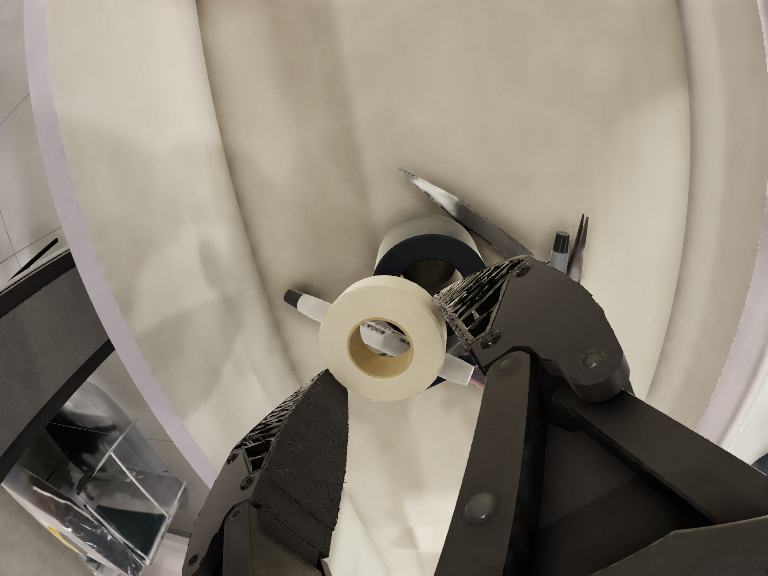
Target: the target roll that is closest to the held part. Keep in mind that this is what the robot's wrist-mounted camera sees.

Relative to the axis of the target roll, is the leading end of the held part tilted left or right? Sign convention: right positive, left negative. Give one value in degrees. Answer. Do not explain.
6.8

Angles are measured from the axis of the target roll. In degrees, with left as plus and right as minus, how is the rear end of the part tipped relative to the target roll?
+6.8°

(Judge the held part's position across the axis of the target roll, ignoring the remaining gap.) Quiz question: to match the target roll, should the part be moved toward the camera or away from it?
Toward it

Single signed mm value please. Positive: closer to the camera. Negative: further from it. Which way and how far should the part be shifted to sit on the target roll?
6.0

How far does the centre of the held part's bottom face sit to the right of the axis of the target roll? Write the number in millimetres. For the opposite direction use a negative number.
-18.1

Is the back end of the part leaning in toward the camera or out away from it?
toward
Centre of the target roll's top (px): (430,292)
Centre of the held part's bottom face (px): (387,331)
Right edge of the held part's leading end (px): (446,335)
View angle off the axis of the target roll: 27.4 deg
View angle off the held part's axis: 25.8 deg
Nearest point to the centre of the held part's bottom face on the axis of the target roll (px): (433,319)
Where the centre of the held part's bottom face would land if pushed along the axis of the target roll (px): (390,303)
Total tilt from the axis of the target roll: 12.0 deg
